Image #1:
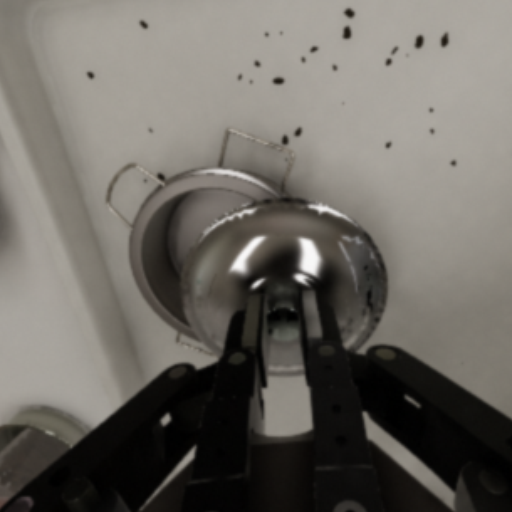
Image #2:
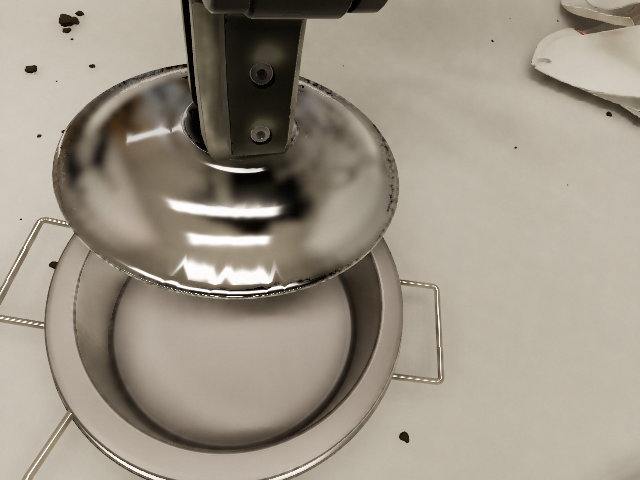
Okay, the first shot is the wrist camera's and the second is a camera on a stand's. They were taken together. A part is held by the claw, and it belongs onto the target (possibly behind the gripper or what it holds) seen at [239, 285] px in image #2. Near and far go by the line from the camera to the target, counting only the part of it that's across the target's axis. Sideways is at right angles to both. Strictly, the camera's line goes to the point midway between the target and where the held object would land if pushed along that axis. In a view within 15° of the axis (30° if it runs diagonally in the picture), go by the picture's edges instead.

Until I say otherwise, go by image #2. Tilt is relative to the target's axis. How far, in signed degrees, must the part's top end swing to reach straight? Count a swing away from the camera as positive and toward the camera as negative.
-8°
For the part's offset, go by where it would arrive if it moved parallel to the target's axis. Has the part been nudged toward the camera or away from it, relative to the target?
Away from it
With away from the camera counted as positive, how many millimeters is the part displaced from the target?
35.3 mm
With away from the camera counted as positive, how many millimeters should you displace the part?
-35.3 mm
